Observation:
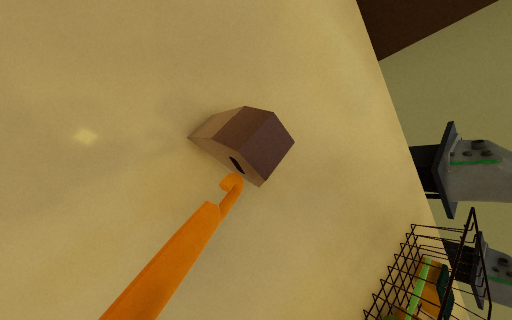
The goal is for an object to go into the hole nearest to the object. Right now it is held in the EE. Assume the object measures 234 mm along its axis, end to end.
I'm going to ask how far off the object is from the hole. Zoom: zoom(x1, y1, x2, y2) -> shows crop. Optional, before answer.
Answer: zoom(130, 110, 300, 280)
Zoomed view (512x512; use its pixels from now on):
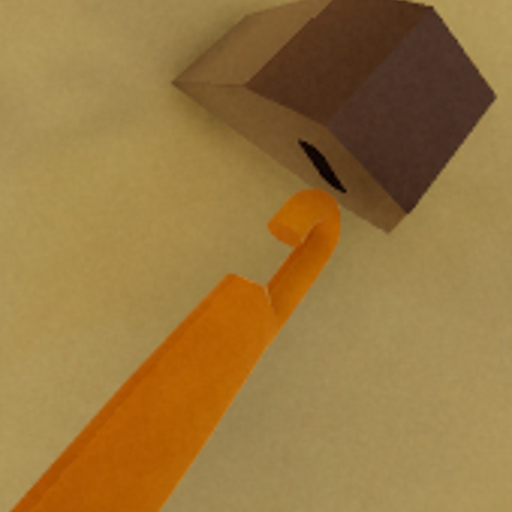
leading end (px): (331,203)
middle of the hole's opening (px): (322,167)
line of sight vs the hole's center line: 76°
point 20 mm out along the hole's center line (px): (256,243)
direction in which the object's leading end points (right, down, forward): [0.44, -0.58, 0.69]
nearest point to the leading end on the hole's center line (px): (305,186)
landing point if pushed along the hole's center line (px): (348,182)
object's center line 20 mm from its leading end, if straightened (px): (261,287)

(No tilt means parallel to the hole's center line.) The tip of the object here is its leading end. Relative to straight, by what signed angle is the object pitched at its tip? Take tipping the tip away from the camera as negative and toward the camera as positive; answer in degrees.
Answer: -23°

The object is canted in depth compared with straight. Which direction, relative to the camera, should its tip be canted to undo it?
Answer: Toward the camera

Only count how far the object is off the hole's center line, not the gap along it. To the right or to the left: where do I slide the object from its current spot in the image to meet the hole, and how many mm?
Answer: To the left, 6.0 mm

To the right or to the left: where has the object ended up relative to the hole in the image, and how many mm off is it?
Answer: To the right, 6.0 mm

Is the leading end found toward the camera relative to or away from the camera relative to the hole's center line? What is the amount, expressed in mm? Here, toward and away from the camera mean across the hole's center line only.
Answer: Hard to tell from this view: somewhere between 11.0 mm toward and 0.0 mm. I'd look again from closer, or from another side.

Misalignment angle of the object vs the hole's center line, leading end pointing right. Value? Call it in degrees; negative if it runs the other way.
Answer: -1
